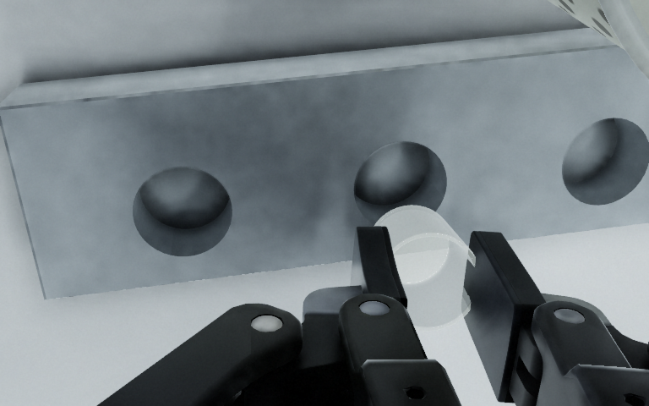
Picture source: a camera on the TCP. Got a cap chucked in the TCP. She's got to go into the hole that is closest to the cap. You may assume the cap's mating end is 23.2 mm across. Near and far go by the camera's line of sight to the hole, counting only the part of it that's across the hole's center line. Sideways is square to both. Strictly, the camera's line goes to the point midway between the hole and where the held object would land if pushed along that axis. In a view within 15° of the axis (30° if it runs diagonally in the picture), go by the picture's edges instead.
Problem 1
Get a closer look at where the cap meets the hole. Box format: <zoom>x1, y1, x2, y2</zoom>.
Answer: <zoom>290, 90, 570, 370</zoom>
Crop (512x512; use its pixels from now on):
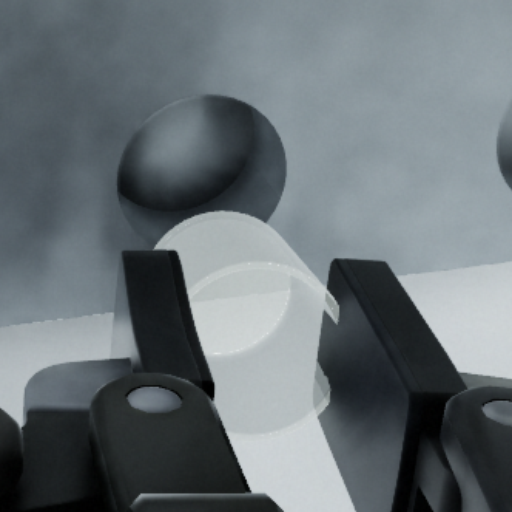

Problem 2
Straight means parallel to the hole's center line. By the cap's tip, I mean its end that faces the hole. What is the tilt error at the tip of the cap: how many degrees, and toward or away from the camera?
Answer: 10° away from the camera

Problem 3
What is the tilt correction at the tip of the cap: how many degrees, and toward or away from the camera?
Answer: 10° toward the camera

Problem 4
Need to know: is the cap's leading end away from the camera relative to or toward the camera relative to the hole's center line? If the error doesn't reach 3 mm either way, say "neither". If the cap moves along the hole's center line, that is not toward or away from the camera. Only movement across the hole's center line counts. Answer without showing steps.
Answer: Away
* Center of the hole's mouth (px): (202, 177)
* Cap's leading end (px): (218, 285)
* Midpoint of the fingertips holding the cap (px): (244, 320)
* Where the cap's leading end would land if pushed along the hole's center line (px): (211, 272)
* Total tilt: 10°
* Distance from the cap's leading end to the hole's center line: 15.2 mm
